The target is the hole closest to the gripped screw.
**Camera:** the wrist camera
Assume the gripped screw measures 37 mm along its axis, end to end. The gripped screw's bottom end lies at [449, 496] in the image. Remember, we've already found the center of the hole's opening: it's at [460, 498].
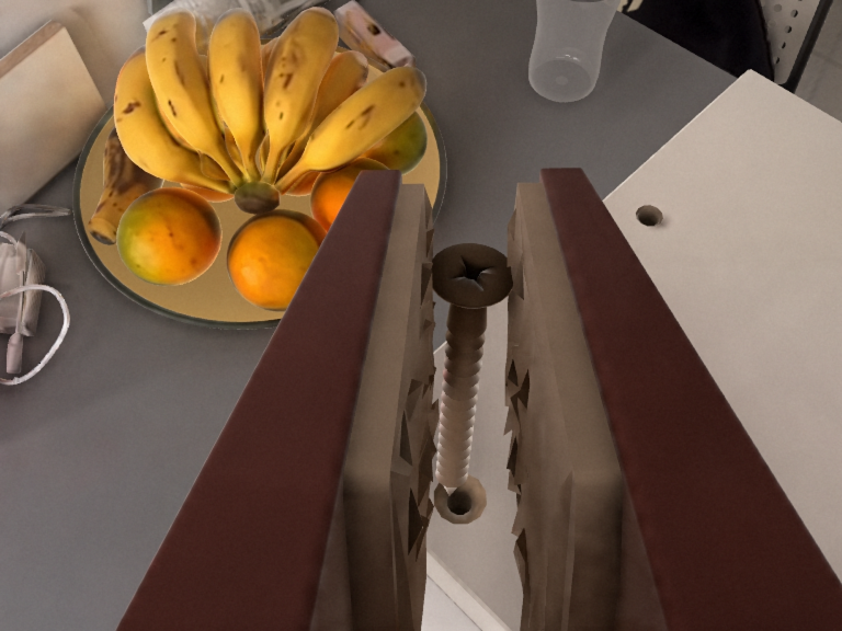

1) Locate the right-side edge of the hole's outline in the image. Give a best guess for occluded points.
[482, 500]

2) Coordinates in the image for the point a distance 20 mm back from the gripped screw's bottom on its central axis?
[459, 392]

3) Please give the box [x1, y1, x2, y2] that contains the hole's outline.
[437, 476, 482, 520]

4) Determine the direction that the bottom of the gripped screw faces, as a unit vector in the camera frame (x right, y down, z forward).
[-0.02, 0.67, 0.74]

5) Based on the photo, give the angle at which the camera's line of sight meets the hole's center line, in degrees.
18

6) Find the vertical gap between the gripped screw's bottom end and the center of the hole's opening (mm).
22.7

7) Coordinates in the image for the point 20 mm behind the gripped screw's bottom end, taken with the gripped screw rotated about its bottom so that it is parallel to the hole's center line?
[455, 430]

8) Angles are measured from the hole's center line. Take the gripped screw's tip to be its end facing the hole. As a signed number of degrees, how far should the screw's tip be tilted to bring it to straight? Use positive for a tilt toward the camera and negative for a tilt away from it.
-12°

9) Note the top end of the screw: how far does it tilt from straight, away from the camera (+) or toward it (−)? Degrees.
12°

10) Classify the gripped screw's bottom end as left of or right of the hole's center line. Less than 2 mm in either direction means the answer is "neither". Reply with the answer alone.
neither

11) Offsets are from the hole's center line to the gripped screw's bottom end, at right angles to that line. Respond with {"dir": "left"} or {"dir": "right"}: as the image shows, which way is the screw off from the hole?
{"dir": "left"}

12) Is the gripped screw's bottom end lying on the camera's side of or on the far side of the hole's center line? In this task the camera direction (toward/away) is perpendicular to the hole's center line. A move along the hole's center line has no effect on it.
camera's side

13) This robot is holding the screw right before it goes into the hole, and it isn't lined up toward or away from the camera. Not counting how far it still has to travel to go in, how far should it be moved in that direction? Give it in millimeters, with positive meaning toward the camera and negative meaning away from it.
-7.1 mm
